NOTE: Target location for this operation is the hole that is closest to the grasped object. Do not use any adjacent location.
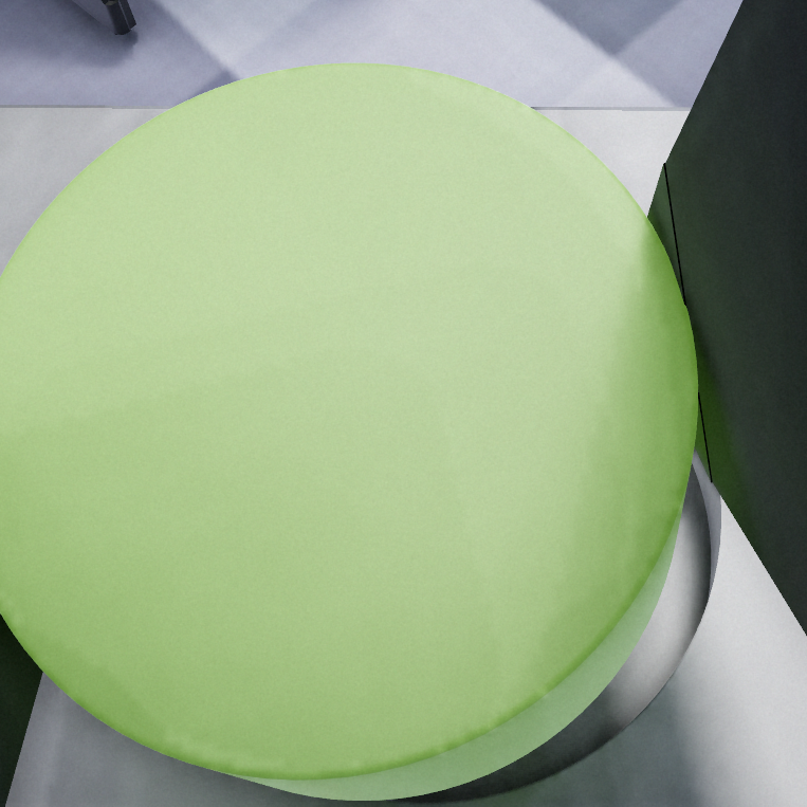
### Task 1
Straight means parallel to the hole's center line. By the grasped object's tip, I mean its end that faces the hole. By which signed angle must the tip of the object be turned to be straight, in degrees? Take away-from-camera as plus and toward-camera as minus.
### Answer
-4°
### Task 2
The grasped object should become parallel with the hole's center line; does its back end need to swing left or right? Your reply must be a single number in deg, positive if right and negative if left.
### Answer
2
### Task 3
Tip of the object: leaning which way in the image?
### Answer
Right
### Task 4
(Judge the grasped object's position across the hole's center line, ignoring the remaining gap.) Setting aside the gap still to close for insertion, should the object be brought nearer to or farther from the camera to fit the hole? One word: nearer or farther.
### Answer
farther
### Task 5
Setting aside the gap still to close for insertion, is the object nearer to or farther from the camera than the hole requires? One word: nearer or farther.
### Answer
nearer
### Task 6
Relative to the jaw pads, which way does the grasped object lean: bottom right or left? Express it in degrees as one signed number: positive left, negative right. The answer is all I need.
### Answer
0
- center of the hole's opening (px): (422, 493)
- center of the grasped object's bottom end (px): (363, 468)
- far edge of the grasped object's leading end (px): (266, 224)
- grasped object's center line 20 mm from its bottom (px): (312, 382)
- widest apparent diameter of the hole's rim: 578 px
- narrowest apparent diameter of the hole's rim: 549 px
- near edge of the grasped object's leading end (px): (486, 776)
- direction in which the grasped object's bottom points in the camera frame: [0.19, 0.43, 0.88]
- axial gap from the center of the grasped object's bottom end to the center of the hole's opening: 16.9 mm
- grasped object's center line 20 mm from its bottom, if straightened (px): (315, 362)
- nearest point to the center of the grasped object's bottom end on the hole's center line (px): (397, 423)
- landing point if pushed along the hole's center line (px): (393, 534)
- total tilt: 4°
